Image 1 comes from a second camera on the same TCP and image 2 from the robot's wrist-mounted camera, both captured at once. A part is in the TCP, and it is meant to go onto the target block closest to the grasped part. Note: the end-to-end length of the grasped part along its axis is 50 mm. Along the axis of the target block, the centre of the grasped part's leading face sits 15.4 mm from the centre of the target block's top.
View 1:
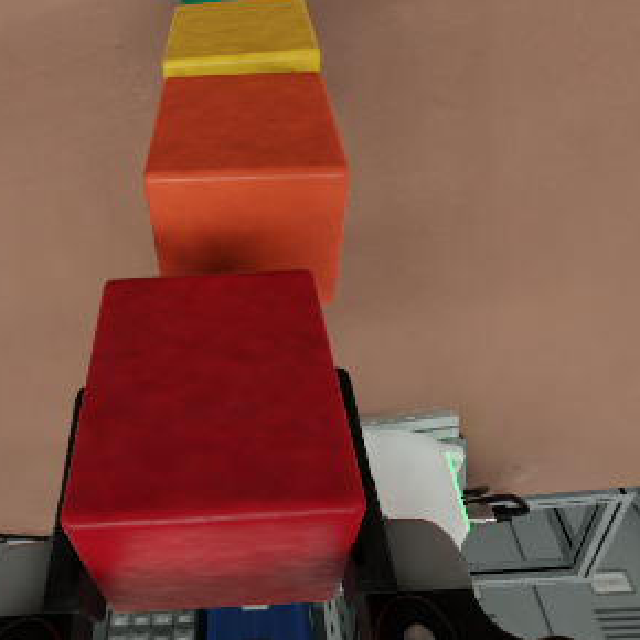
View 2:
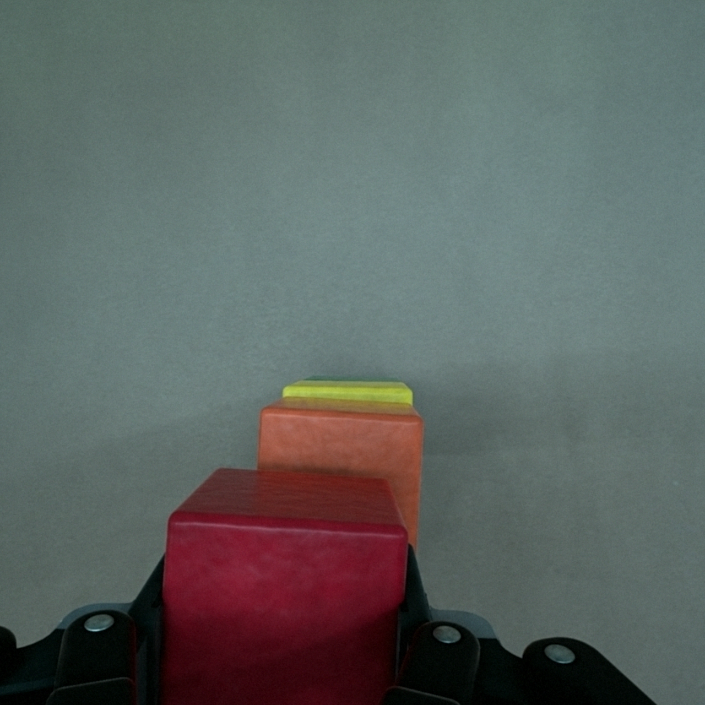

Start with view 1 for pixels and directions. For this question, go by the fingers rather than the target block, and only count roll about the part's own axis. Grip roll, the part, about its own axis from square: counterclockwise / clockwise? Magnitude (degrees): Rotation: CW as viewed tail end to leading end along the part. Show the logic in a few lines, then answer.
Across its leading end, its midline runs from (120, 338) to (306, 328)
Square in the fingers, that would run from (120, 339) to (306, 326)
So it's rolled about 2° clockwise
Final answer: 2 deg clockwise
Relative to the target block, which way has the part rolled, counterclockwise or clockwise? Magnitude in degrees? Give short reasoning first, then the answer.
Across its leading end, its midline runs from (120, 338) to (306, 328)
Matched to the target block, that would run from (120, 338) to (306, 327)
So it's rolled about 1° clockwise
Final answer: 1 deg clockwise
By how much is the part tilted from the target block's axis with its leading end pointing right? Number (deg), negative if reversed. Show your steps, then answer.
Leading end at (213, 333)
30 mm back along its center line: (216, 457)
If it were straight, that would be at (209, 457)
The difference has a component of 7.5 px right
At about 4.73 px/mm, that's 7.5 / 4.73 = 1.6 mm
Its tail end leans asin(1.6 / 30) = 3° that way, so its leading end points left
Final answer: -3
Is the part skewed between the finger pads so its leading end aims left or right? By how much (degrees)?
0 deg
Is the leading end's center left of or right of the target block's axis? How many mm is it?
8.9 mm left
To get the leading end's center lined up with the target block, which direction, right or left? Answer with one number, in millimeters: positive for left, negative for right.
-8.9
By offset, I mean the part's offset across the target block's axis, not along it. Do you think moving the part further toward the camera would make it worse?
No
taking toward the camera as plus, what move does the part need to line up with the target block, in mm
+14.9 mm
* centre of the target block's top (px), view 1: (247, 248)
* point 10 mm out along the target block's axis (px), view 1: (248, 278)
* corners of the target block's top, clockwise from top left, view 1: (141, 177), (352, 171), (334, 307), (165, 309)
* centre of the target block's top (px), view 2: (336, 496)
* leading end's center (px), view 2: (296, 559)
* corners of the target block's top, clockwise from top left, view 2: (259, 407), (424, 418), (414, 585), (250, 573)
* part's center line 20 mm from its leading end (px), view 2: (291, 586)
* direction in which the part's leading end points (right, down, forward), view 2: [-0.02, -0.01, 1.00]
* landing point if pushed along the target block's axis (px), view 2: (302, 542)
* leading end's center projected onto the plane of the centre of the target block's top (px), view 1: (214, 285)
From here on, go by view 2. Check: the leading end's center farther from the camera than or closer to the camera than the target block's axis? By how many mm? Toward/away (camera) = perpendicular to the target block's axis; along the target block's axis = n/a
16.3 mm farther
